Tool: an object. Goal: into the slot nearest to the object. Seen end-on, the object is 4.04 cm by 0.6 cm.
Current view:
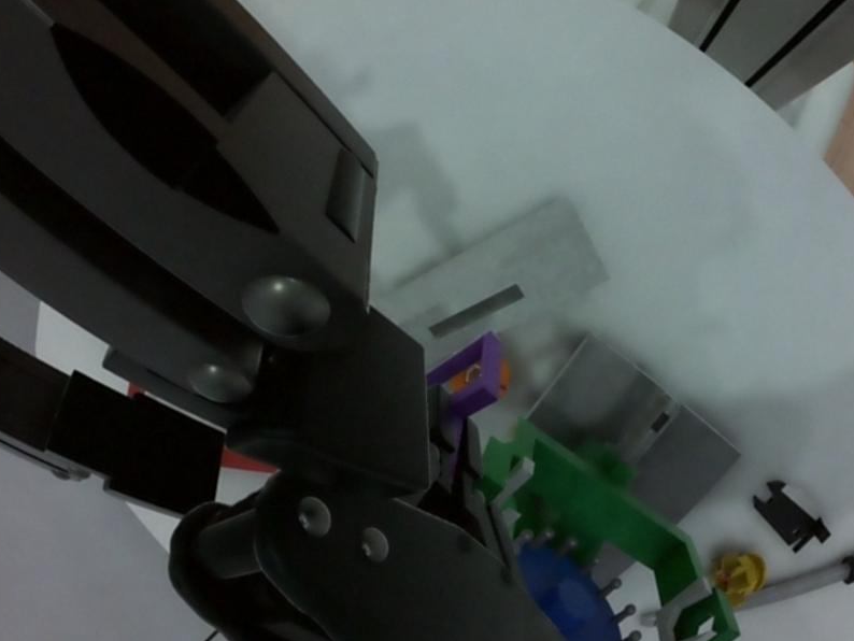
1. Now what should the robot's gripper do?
Twist the object 11° clockwise, as seen from its back end. Move the object 6.3 mm right and 1.1 mm farther from the camera. Then guide it straight in.

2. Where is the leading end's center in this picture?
(449, 363)

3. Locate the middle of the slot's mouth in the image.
(474, 313)

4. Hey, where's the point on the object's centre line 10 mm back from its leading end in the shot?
(444, 384)

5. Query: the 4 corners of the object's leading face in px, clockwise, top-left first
(403, 386), (490, 326), (500, 337), (413, 394)

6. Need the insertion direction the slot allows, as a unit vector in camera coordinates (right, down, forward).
[0.18, -0.54, 0.82]

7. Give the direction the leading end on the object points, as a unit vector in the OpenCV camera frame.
[0.20, -0.56, 0.80]

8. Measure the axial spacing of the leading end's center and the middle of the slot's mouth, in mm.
35.1

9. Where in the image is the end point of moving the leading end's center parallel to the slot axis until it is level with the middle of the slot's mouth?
(459, 308)

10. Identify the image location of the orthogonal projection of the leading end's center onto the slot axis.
(467, 369)

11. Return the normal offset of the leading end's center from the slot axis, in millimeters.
6.4
